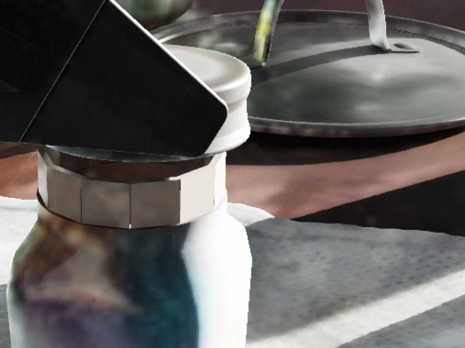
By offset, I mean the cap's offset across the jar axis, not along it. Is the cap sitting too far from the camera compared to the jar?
Yes
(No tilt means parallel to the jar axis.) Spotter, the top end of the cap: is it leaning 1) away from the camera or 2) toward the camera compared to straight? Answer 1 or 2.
1
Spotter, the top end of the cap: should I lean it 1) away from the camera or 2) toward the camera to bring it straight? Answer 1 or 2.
2
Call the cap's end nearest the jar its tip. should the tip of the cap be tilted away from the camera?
yes
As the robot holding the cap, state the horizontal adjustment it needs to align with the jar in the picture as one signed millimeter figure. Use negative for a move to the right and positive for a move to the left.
+1.9 mm
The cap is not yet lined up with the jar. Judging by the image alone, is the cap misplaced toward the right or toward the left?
Toward the right
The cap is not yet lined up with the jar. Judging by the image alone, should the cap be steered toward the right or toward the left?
Toward the left
